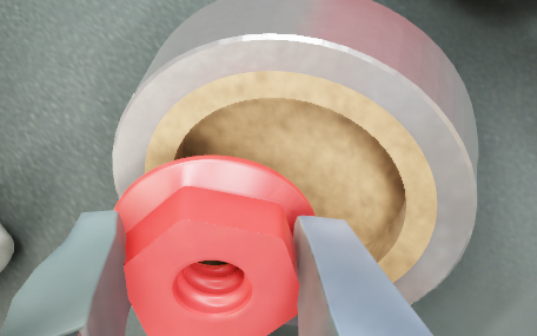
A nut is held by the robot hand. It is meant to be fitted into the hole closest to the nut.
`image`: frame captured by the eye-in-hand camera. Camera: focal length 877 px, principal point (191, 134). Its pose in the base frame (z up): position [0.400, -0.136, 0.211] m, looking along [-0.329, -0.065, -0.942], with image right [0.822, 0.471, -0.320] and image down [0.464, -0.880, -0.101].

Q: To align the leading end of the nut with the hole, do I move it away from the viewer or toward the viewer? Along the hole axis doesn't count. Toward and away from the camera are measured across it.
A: toward
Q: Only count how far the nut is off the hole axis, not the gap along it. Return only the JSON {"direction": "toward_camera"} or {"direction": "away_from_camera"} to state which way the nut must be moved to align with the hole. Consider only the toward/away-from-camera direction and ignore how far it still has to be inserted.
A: {"direction": "toward_camera"}
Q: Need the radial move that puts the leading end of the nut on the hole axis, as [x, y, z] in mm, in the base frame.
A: [9.0, 7.9, 2.1]
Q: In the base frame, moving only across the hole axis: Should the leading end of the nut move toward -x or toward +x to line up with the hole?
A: +x
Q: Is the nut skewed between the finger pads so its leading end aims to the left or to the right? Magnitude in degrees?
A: 1° right
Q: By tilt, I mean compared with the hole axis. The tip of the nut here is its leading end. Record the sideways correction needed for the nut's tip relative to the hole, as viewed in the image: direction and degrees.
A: Right, 12°
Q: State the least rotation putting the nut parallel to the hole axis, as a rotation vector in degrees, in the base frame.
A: [2, -9, -8]
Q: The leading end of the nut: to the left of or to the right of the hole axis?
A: left
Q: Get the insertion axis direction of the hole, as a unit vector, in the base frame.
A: [-0.31, 0.56, -0.77]
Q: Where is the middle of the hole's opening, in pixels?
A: (284, 198)
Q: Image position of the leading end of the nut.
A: (213, 237)
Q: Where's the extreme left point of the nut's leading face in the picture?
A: (110, 219)
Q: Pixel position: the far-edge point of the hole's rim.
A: (257, 278)
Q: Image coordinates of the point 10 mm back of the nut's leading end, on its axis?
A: (212, 278)
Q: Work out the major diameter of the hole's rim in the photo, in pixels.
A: 238
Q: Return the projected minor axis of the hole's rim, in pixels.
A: 182
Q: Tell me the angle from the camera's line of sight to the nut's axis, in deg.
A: 42
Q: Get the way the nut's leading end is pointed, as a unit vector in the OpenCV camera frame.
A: [0.04, -0.58, 0.81]
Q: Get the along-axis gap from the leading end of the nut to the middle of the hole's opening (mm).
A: 6.6
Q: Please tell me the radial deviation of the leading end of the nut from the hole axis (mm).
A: 12.2
